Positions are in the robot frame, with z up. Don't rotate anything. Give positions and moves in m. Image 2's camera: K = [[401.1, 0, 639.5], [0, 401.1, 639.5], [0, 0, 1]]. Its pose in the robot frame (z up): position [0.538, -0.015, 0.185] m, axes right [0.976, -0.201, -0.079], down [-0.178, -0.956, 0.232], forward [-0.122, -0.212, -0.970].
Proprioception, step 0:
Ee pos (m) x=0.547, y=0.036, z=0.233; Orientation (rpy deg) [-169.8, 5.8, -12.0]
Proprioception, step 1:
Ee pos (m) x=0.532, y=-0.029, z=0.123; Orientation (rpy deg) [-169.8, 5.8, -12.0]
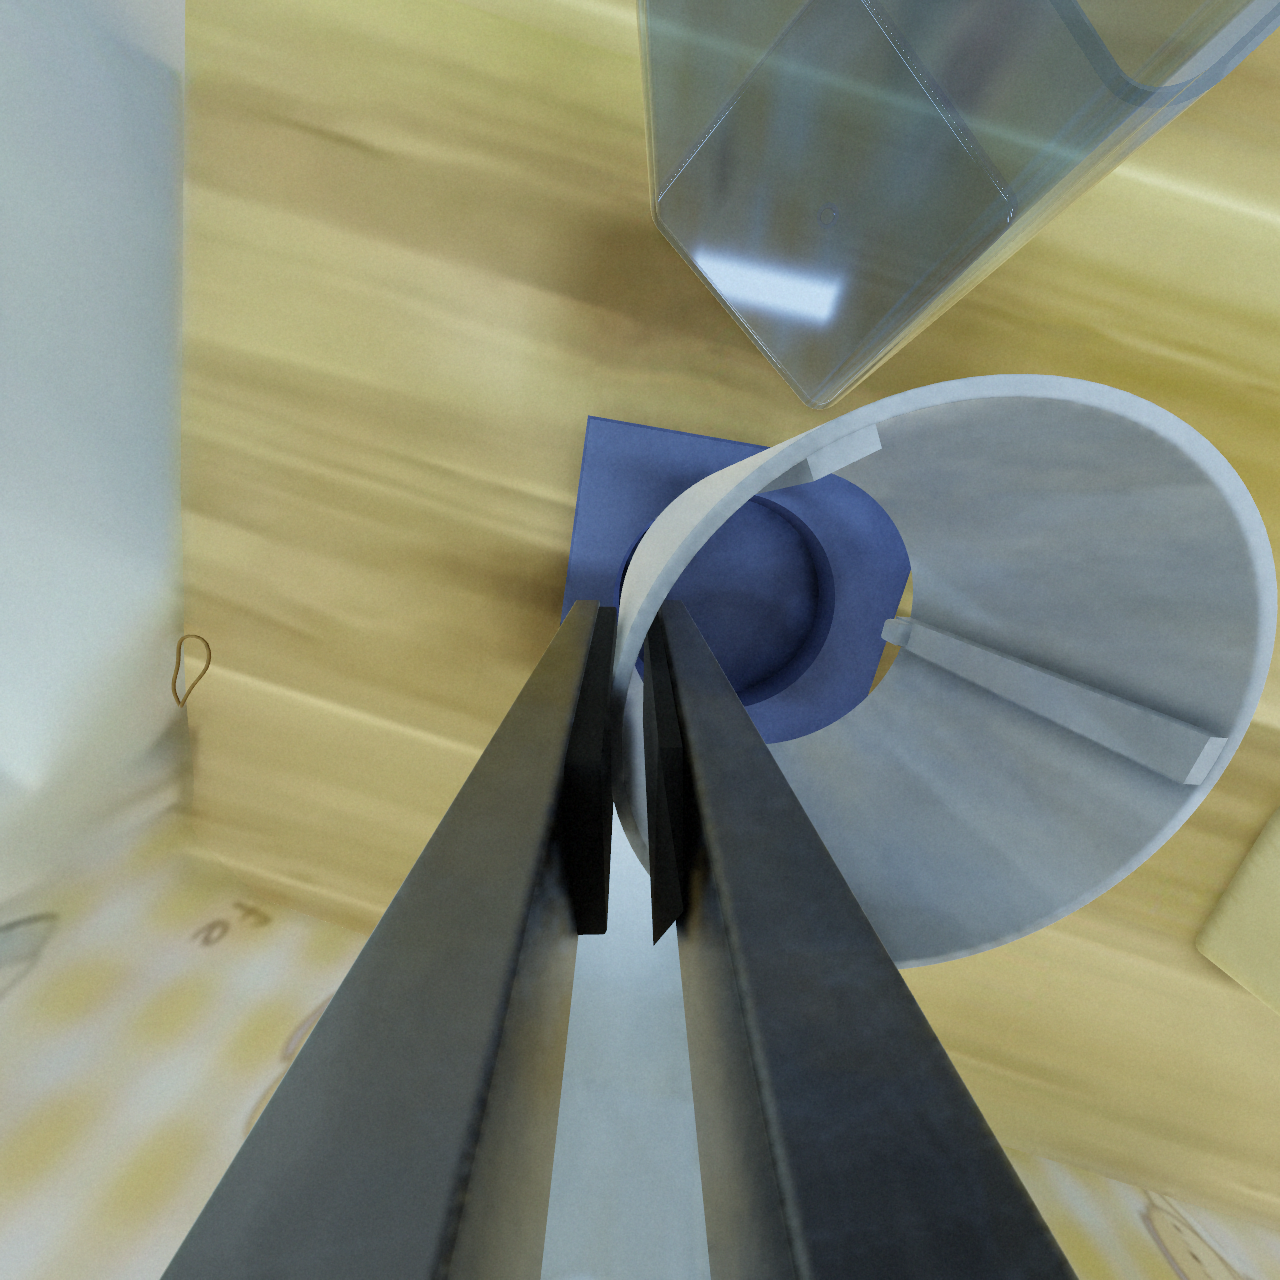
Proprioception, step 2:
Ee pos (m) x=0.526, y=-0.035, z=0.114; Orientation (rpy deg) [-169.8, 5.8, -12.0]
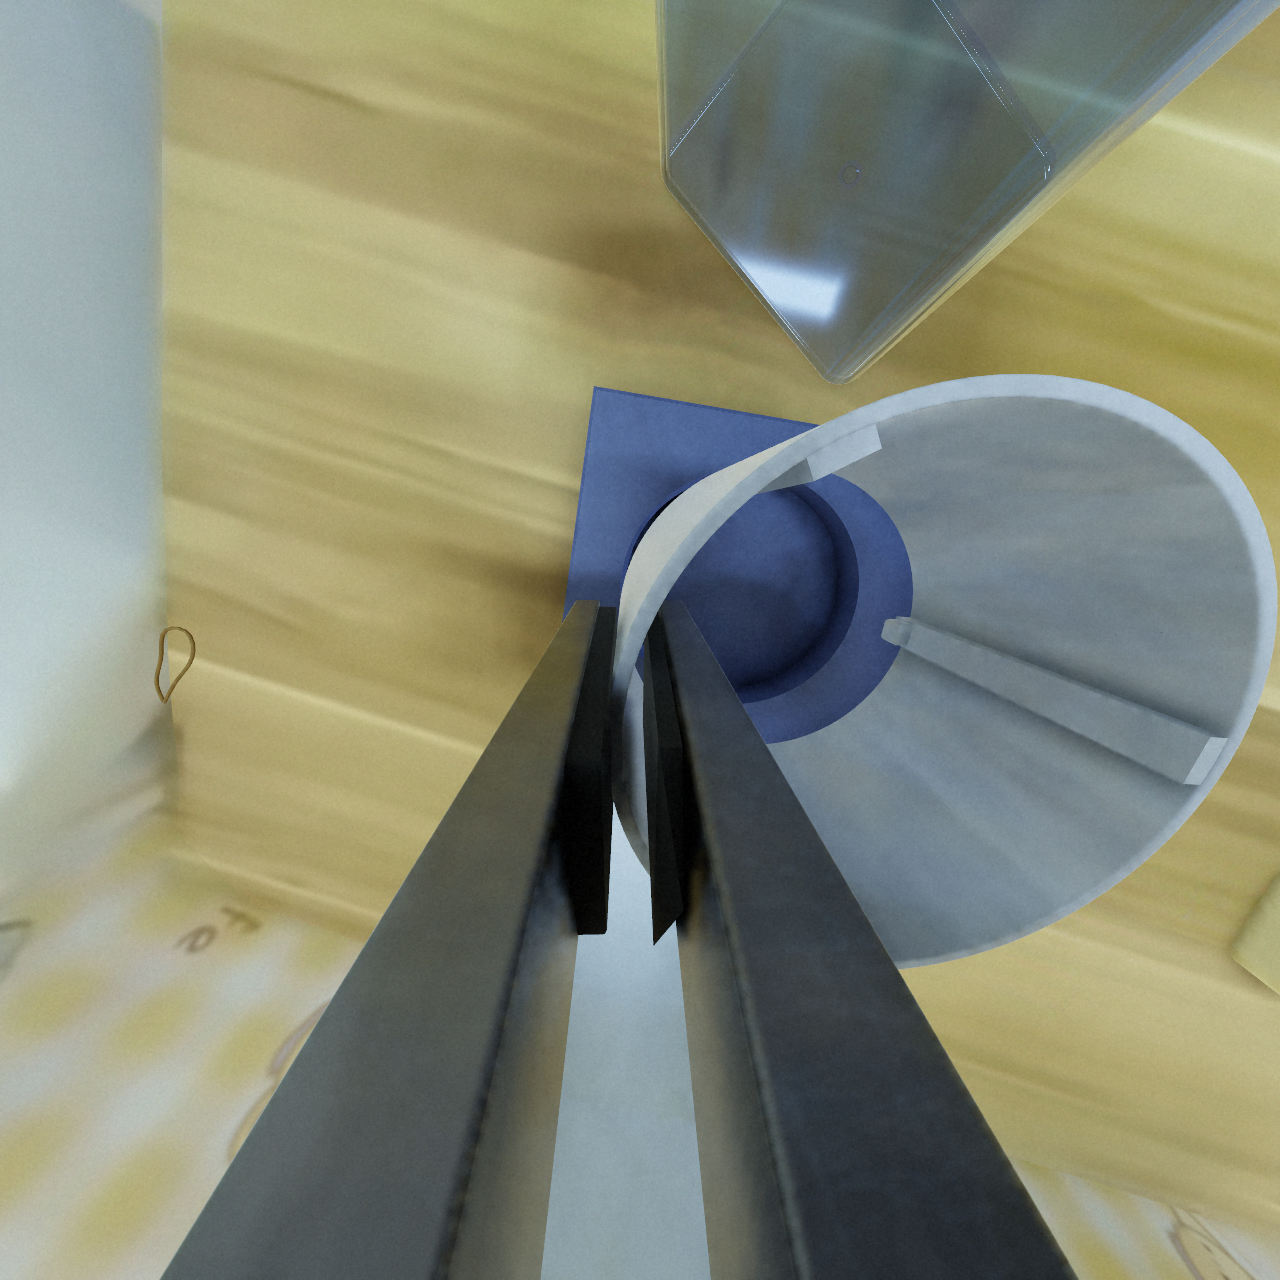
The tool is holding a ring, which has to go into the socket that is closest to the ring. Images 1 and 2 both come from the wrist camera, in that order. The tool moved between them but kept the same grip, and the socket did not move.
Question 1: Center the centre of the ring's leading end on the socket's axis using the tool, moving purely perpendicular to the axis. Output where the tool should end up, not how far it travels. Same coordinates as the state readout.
x=0.523, y=-0.032, z=0.114
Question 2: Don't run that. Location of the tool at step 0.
x=0.547, y=0.036, z=0.233
